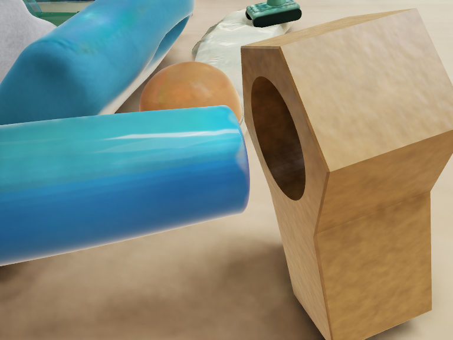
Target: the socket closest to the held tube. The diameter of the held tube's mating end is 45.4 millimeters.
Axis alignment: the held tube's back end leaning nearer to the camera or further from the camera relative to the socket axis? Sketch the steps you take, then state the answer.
If it were straight, the held tube would be seen about 80° from end-on
It's seen about 75° from end-on
Its back end leans 80 - 75 = 5° nearer to the camera, so its leading end points further from the camera
So: nearer
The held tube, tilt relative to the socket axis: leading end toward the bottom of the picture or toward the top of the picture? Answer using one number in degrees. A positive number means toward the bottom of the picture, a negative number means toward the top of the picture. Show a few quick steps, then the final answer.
Leading end at (232, 159)
50 mm back along its center line: (101, 180)
If it were straight, that would be at (107, 200)
The difference has a component of 21.0 px toward the top of the picture
At about 2.72 px/mm, that's 21.0 / 2.72 = 7.7 mm
Its back end leans asin(7.7 / 50) = 9° that way, so its leading end points toward the bottom of the picture
So: +9
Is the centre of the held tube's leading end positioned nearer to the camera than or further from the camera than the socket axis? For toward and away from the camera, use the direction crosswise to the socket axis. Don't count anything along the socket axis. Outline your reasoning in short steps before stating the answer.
Leading end at (232, 159), socket at (275, 139)
Gap along the axis ≈ 16.7 mm
Pushed straight in, it lands at (271, 147)
Its miss has a component of 5.5 px further from the camera
Scale that way ≈ 0.75 px/mm
Offset = 5.5 / 0.75 = 7.3 mm
So: further
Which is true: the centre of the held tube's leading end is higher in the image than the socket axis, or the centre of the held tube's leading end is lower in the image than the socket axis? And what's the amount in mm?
lower, 2.3 mm
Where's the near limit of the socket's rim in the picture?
(297, 132)
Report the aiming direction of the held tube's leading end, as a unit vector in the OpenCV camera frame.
[0.96, -0.15, 0.24]
